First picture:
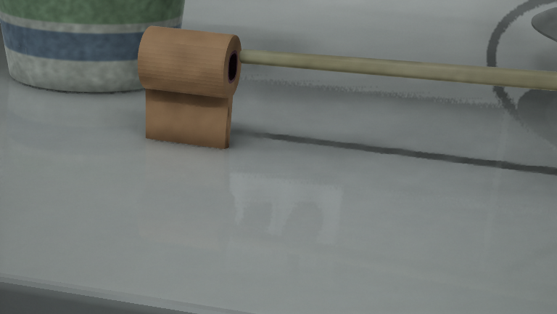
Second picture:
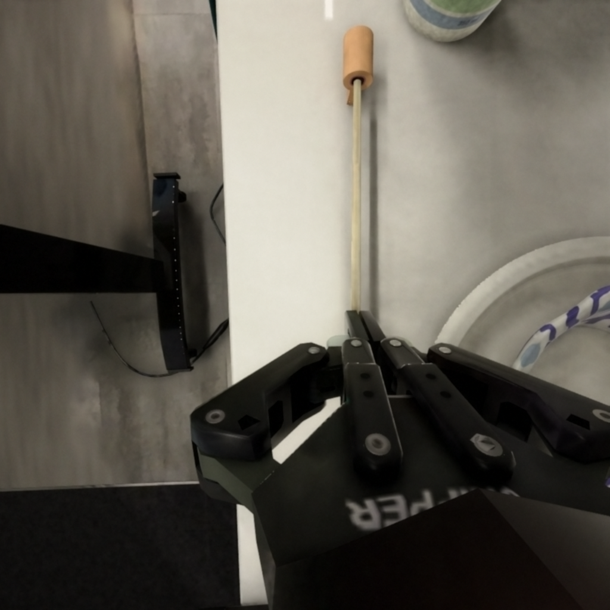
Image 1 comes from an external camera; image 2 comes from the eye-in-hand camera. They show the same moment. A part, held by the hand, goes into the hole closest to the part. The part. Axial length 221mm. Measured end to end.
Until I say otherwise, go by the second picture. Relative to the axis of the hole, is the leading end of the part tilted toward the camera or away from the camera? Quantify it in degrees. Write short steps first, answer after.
Leading end at (357, 81)
50 mm back along its center line: (356, 169)
If it were straight, that would be at (356, 170)
The difference has a component of 1.0 px toward the camera
At about 0.7 px/mm, that's 1.0 / 0.7 = 1.4 mm
Its tail end leans asin(1.4 / 50) = 2° that way, so its leading end points away from the camera
Answer: away, 2°

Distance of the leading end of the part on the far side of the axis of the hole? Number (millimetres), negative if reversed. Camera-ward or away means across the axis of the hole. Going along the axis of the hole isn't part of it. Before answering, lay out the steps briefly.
The second picture: leading end at (357, 81), hole at (357, 81)
The first picture: leading end at (240, 56), hole at (232, 66)
Let g be the gap along the axis, d the offset away from the second picture's camera, and s the offset to the right in the second picture
s ≈ -0.2 mm
In the second picture it looks -0.1 mm out along the axis: 0.83 g + 0.56 d = -0.1
In the first picture it looks -3.1 mm across the axis (down is positive): 0.91 d - 0.41 s = -3.1
Solving: g = 2.2 mm, d = -3.5 mm
Answer: -3.5

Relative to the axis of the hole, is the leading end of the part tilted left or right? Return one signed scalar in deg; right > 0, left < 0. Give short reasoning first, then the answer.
Leading end at (357, 81)
50 mm back along its center line: (356, 169)
If it were straight, that would be at (356, 170)
The difference has a component of 0.6 px right
At about 1.77 px/mm, that's 0.6 / 1.77 = 0.3 mm
Its tail end leans asin(0.3 / 50) = 0° that way
Answer: 0
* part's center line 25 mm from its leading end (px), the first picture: (333, 63)
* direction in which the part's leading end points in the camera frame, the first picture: [-0.97, -0.10, 0.21]
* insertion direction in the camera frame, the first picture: [-0.97, -0.13, 0.20]
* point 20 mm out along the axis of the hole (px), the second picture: (357, 116)
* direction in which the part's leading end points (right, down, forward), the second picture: [0.00, -1.00, -0.02]
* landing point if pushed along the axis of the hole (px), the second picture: (357, 77)
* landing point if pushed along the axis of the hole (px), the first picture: (232, 55)

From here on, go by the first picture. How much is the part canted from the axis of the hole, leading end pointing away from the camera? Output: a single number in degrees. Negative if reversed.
0
